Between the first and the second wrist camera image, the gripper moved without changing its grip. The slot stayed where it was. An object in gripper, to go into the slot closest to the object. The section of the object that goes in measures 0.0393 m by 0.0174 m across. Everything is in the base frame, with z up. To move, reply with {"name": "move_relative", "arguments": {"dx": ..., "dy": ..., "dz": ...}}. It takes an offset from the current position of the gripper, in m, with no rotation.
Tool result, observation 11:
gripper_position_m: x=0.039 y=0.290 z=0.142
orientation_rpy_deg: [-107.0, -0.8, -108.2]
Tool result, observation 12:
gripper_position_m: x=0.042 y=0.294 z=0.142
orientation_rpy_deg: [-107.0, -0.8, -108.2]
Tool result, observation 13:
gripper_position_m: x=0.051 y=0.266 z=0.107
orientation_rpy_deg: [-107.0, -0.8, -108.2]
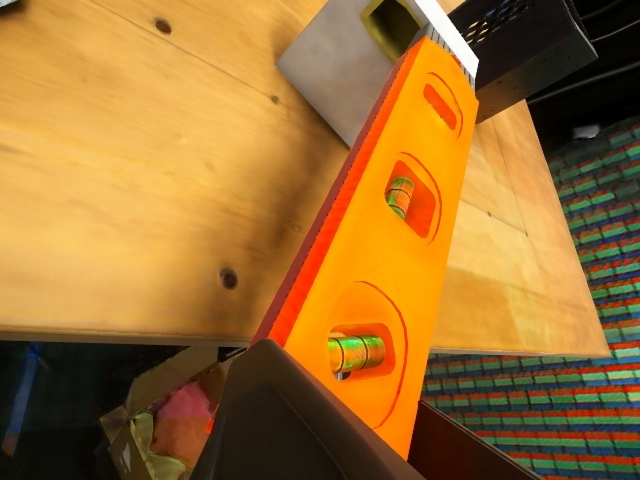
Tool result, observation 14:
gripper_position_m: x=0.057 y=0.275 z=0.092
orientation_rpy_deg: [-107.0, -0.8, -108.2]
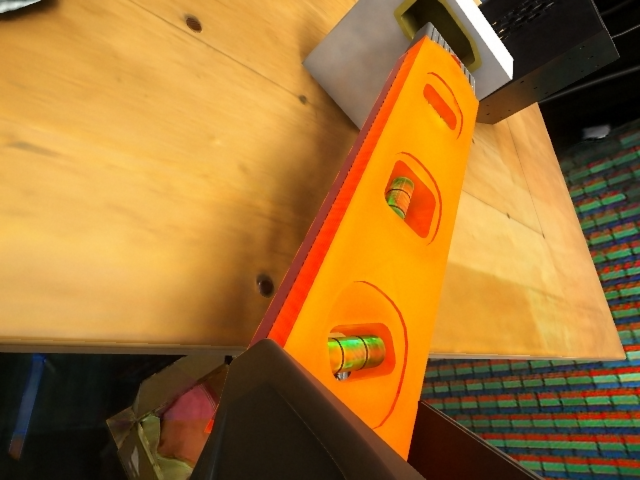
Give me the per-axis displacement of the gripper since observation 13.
x=0.006 y=0.009 z=-0.015
